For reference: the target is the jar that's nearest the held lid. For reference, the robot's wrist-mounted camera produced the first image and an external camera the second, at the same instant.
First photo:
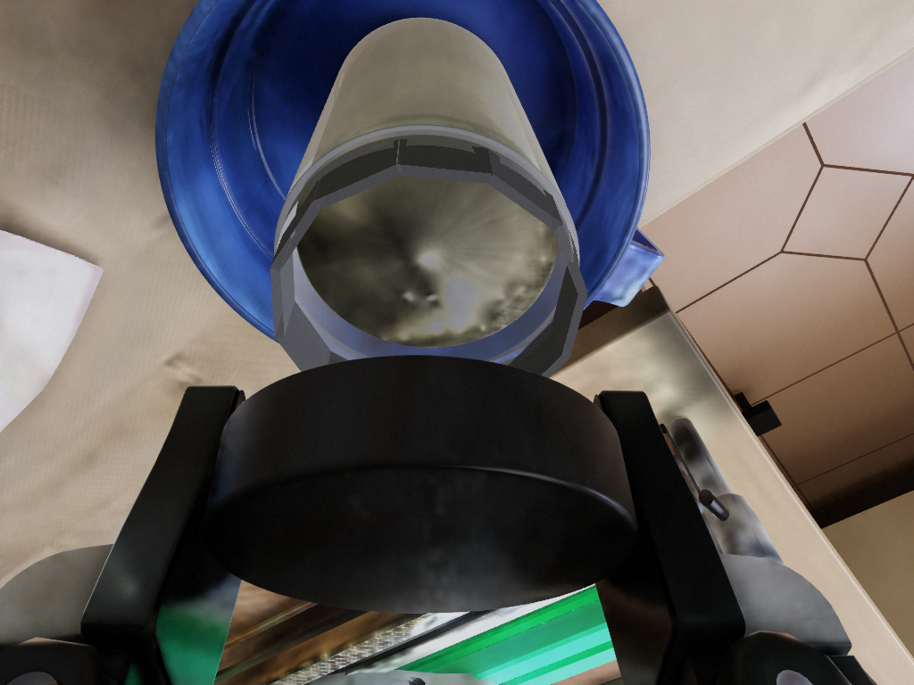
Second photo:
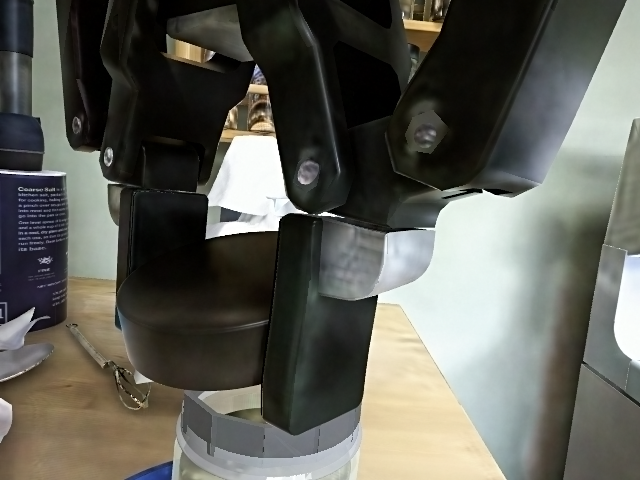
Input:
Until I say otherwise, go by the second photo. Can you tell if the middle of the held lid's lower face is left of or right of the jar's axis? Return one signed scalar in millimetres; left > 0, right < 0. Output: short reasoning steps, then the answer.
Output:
Leading end at (243, 319), jar at (275, 377)
Gap along the axis ≈ 17.9 mm
Pushed straight on, it lands at (238, 391)
Its miss has a component of 35.8 px left
Scale that way ≈ 4.03 px/mm
Offset = 35.8 / 4.03 = 8.9 mm
=> 8.9

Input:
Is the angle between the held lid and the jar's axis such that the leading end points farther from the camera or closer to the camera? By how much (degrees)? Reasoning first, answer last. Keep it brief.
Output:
If it were straight, the held lid would be seen about 71° from end-on
It's seen about 61° from end-on
Its tail end leans 71 - 61 = 10° closer to the camera, so its leading end points farther from the camera
=> Farther, 10°

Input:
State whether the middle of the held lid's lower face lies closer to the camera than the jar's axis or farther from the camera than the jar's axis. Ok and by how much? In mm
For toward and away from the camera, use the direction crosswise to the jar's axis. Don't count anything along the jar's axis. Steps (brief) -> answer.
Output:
The second photo: leading end at (243, 319), jar at (275, 377)
The first photo: leading end at (424, 463), jar at (428, 315)
Let g be the gap along the axis, d the offset away from the second photo's camera, and s the offset to the right in the second photo
s ≈ -8.9 mm
In the second photo it looks 12.5 mm out along the axis: 0.9 g + 0.44 d + 0.02 s = 12.5
In the first photo it looks 20.0 mm out along the axis: 0.57 g - 0.58 d - 0.59 s = 20.0
Solving: g = 17.9 mm, d = -7.8 mm
=> Closer, 7.8 mm
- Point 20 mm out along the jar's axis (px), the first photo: (428, 409)
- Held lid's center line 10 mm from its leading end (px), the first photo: (424, 535)
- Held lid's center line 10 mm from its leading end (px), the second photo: (237, 280)
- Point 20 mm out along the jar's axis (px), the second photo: (281, 303)
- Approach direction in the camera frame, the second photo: [-0.09, 0.99, 0.15]
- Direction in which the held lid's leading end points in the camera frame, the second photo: [0.07, 0.94, 0.34]
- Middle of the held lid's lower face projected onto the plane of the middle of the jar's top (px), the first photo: (425, 377)

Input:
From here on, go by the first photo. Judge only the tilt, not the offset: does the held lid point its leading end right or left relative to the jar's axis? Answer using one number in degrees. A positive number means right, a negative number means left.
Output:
0
